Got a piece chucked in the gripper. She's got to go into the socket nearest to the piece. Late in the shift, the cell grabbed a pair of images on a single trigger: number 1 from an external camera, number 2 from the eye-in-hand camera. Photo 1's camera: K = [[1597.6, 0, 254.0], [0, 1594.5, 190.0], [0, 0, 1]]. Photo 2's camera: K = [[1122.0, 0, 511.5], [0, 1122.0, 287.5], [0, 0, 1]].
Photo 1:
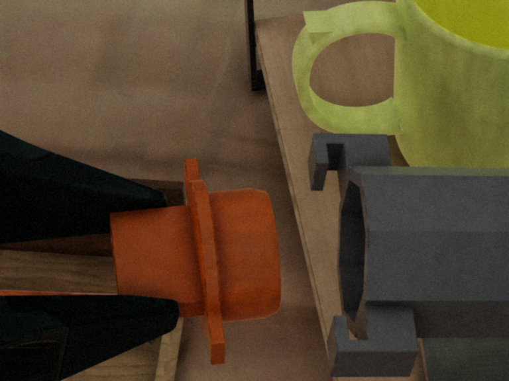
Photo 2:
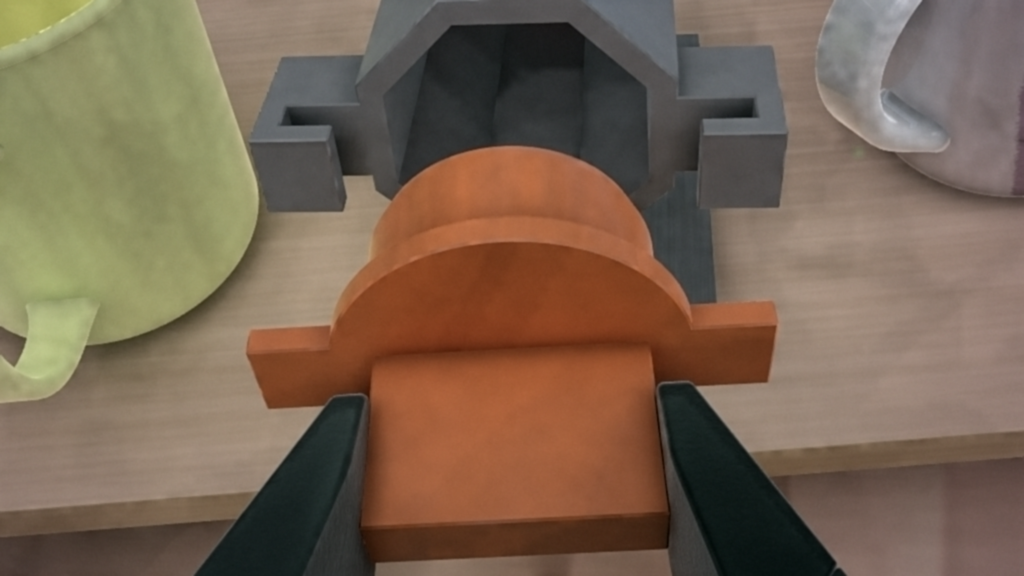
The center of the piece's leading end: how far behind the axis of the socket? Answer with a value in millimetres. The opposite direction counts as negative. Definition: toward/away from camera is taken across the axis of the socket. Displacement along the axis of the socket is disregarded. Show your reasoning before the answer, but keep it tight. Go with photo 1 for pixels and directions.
Photo 1: leading end at [271, 251], socket at [351, 250]
Photo 2: leading end at [510, 243], socket at [518, 139]
Let g be the gap along the axis, d the offset away from photo 1's camera, and s the offset downward in photo 1
s ≈ 0.5 mm
In photo 1 it looks 23.4 mm out along the axis: 0.98 g + 0.18 d = 23.4
In photo 2 it looks 14.3 mm out along the axis: 0.59 g + 0.72 d + 0.35 s = 14.3
Solving: g = 23.9 mm, d = 0.1 mm
Answer: 0.1
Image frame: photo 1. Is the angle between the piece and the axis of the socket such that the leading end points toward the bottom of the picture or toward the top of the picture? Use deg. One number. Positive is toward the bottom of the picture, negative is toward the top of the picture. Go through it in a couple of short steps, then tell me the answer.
Leading end at [271, 251]
30 mm back along its center line: [169, 261]
If it were straight, that would be at [169, 250]
The difference has a component of 11.2 px toward the bottom of the picture
At about 3.44 px/mm, that's 11.2 / 3.44 = 3.3 mm
Its back end leans asin(3.3 / 30) = 6° that way, so its leading end points toward the top of the picture
Answer: -6
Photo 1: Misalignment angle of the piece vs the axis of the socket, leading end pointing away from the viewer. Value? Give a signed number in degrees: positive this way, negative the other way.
-1
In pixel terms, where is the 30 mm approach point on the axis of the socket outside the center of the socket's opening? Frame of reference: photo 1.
[250, 249]
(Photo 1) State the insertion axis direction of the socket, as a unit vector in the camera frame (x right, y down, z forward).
[0.99, 0.01, 0.12]
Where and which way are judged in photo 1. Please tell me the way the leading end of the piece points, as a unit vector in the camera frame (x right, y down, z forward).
[0.99, -0.10, 0.11]
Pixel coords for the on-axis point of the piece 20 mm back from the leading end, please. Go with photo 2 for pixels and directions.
[512, 356]
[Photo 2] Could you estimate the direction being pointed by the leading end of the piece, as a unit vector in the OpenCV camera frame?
[-0.02, -0.74, 0.67]
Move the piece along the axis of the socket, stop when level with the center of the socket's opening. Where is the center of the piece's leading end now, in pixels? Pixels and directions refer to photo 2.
[521, 140]
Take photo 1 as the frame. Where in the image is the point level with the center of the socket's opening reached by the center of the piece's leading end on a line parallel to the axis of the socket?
[351, 252]
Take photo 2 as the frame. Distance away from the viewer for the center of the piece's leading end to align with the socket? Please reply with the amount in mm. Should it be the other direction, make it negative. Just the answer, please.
-0.3
